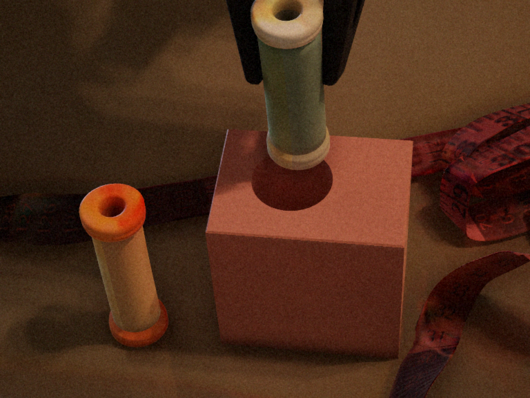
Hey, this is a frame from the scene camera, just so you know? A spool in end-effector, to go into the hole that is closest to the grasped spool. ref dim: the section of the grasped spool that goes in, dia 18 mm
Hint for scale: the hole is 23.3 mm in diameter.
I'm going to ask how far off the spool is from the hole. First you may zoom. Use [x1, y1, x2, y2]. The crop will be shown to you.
[150, 0, 440, 290]
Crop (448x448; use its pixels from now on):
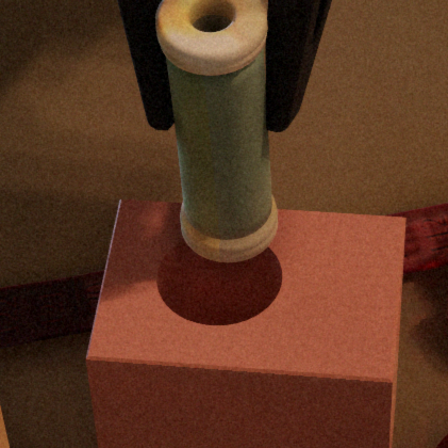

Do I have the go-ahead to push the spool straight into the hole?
Not yet. Swing the spool's tail end 5° further from the camera, pivoting on its lower end. Move the spool 2.4 mm to the left and 8.6 mm nearer to the camera. Then guide it straight in.

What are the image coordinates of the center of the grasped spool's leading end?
(229, 227)

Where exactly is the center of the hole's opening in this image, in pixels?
(219, 277)

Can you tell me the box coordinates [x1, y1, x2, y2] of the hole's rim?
[156, 230, 282, 325]

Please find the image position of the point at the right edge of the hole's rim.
(282, 273)

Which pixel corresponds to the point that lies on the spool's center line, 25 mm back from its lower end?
(222, 140)

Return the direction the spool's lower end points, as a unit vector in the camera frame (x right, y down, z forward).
[0.07, 0.58, 0.81]

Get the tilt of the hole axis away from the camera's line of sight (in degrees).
41

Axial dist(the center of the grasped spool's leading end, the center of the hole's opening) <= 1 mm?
No

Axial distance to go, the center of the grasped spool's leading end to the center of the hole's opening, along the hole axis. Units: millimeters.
4.1 mm

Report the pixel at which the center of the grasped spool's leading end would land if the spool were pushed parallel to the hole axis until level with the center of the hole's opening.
(230, 241)

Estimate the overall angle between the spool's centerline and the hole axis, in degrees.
5
